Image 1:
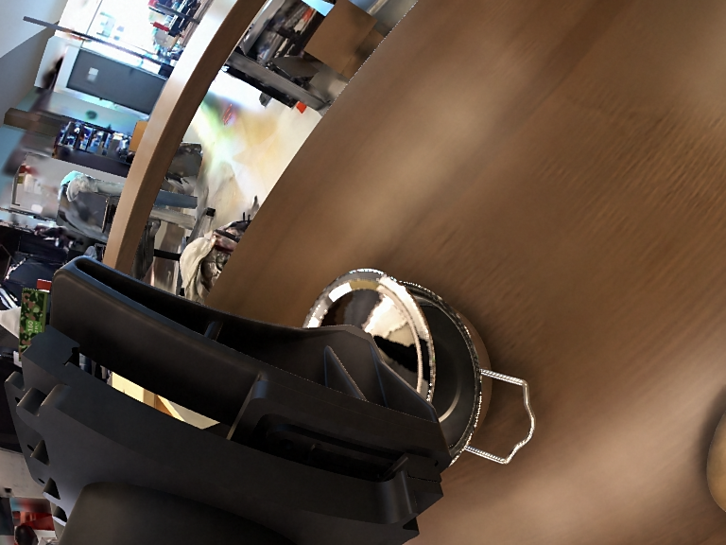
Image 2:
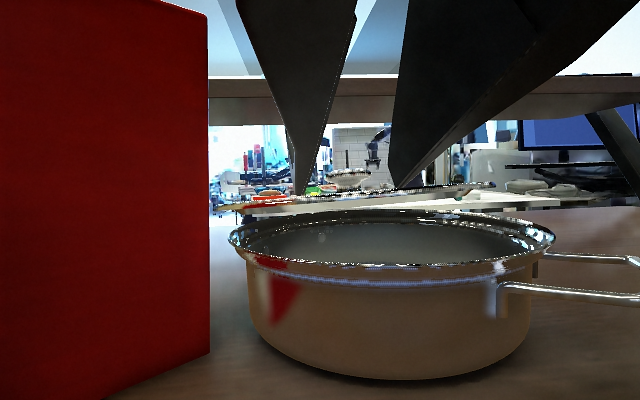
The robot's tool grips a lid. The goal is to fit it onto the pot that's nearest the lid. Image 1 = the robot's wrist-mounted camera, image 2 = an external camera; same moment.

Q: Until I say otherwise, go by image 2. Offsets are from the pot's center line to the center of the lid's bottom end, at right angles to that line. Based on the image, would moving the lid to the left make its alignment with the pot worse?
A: Yes
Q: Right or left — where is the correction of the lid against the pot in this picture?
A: Right
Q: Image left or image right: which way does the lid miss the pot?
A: Image left
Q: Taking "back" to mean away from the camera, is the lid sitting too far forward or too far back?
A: too far back
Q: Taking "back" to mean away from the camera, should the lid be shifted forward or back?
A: forward
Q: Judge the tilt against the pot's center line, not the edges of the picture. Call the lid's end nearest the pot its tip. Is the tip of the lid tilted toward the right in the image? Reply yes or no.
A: yes
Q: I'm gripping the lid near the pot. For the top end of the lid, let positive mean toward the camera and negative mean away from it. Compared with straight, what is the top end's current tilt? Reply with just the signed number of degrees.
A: -4.3
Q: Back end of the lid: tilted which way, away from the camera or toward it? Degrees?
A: Away from the camera, 4.3°
